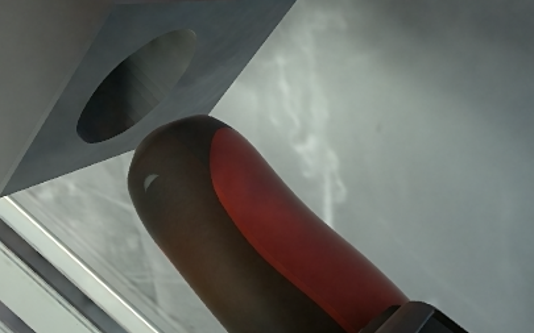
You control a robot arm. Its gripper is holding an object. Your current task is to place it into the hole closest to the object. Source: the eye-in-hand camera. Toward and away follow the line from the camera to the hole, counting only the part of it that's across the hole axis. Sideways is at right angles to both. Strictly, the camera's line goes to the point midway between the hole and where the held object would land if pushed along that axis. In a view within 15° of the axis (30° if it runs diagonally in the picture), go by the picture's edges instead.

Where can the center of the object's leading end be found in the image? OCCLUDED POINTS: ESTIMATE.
(154, 138)
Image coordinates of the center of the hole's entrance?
(139, 88)
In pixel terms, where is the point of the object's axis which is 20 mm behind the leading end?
(248, 242)
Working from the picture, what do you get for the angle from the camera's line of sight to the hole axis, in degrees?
69.1
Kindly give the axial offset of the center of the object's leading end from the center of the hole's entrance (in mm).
7.6
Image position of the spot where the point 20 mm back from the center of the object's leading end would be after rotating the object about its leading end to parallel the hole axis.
(248, 242)
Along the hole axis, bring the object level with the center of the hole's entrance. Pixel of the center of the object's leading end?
(122, 103)
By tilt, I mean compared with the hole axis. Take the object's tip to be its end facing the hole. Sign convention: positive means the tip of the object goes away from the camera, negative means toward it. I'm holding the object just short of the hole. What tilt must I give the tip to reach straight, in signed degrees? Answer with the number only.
1.7
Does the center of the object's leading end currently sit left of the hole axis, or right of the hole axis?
Left
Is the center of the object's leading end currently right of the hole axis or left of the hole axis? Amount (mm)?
3.6 mm left
